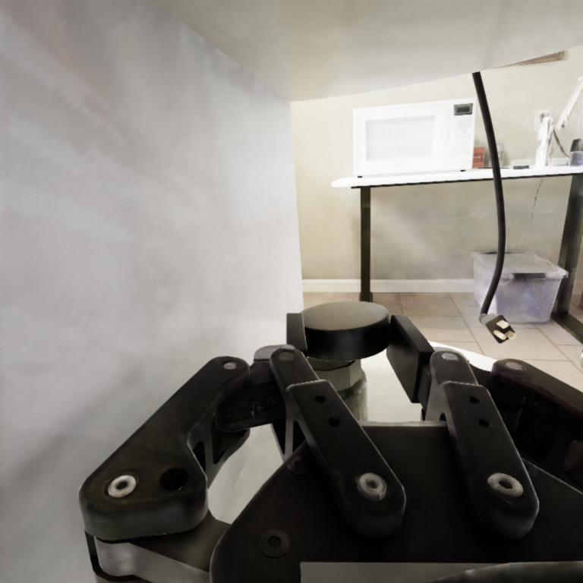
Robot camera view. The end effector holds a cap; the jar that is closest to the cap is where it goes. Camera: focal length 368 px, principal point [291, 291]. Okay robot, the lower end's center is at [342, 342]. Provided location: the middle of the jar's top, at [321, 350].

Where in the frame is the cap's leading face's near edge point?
[344, 362]
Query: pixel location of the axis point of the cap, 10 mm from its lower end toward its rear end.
[341, 322]
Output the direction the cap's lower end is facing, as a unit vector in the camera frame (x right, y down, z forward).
[0.12, 0.96, 0.24]
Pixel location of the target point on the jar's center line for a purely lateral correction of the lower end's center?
[321, 342]
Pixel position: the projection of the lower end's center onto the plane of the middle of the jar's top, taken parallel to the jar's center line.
[343, 350]
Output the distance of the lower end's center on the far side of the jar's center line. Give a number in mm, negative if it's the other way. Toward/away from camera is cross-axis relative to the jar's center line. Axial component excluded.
0
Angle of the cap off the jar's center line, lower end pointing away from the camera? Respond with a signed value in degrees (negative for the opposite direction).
-3.7
